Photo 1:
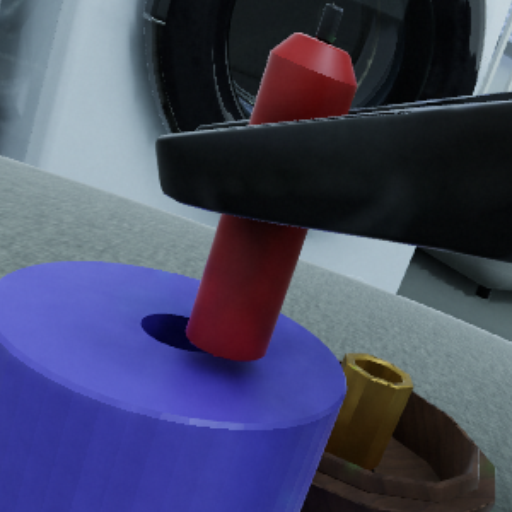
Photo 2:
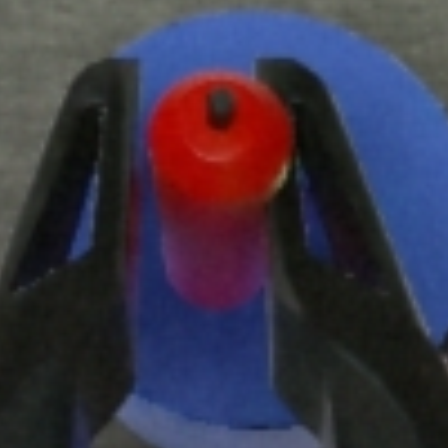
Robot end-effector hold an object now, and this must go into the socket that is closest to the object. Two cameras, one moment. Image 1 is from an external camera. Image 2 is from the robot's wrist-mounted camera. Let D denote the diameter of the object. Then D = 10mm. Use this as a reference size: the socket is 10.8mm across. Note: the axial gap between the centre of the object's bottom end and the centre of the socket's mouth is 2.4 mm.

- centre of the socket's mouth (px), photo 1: (184, 332)
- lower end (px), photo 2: (217, 260)
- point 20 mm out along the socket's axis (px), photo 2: (270, 141)
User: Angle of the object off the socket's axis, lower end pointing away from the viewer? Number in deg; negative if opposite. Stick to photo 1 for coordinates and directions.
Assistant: 1
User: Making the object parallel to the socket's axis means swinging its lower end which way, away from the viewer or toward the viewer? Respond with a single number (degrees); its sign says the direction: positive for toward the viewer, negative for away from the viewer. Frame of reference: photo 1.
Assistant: 1
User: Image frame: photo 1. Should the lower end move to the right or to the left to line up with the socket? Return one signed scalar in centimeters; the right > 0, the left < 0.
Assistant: -0.52
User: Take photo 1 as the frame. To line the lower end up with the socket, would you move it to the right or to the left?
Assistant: left
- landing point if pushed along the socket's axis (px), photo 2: (216, 266)
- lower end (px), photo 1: (226, 343)
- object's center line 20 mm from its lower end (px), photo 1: (274, 194)
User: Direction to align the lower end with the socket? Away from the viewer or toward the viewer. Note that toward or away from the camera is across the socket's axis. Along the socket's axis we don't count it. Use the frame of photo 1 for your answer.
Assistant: away
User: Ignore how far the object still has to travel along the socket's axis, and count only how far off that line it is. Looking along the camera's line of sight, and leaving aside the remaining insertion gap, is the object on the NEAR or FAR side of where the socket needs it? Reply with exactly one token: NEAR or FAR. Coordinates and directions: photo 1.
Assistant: NEAR
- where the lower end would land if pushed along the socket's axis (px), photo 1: (220, 359)
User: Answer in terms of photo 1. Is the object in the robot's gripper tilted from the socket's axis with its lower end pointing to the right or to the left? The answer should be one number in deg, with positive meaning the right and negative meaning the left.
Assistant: 0
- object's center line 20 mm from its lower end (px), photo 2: (218, 198)
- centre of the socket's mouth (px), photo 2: (258, 208)
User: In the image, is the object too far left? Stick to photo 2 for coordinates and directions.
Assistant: Yes
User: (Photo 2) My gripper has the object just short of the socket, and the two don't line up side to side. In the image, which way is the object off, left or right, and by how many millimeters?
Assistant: Left, 3.2 mm
